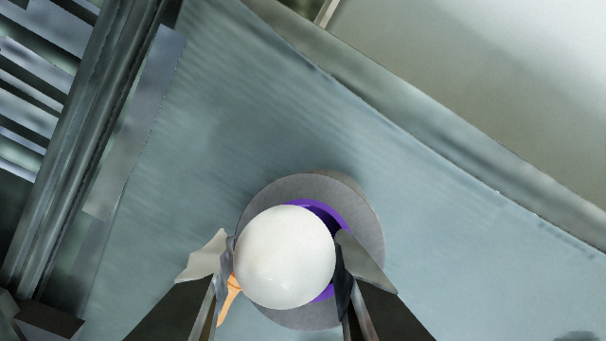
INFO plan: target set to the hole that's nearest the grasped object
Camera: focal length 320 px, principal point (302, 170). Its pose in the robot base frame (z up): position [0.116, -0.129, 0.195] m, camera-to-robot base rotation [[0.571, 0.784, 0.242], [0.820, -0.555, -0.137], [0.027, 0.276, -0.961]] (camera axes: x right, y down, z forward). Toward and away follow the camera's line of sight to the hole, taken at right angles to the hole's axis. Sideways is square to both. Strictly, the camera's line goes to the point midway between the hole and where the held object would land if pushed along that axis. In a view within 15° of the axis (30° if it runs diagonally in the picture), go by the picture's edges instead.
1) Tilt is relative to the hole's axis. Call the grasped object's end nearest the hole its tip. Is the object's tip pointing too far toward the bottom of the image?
No

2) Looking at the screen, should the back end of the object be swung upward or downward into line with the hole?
upward

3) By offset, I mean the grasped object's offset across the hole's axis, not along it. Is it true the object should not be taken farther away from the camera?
Yes

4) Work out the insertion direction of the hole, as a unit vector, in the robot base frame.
[0.48, 0.00, -0.88]

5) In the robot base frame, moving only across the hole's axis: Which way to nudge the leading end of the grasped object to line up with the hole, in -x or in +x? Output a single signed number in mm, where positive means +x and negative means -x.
1.3

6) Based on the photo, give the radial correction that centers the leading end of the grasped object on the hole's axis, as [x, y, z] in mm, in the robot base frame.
[1.3, 1.9, 0.7]

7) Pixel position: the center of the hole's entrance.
(304, 249)

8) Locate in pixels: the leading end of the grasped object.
(288, 253)

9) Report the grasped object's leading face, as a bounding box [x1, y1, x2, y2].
[244, 204, 336, 302]

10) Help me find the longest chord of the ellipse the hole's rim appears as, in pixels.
91 px

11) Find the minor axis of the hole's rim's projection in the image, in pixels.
85 px

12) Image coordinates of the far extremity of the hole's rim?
(265, 265)

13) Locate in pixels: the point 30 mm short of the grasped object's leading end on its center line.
(261, 269)

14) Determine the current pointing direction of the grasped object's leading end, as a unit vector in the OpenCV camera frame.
[0.24, 0.08, 0.97]

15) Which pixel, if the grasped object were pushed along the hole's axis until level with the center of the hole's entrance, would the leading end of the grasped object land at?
(299, 248)
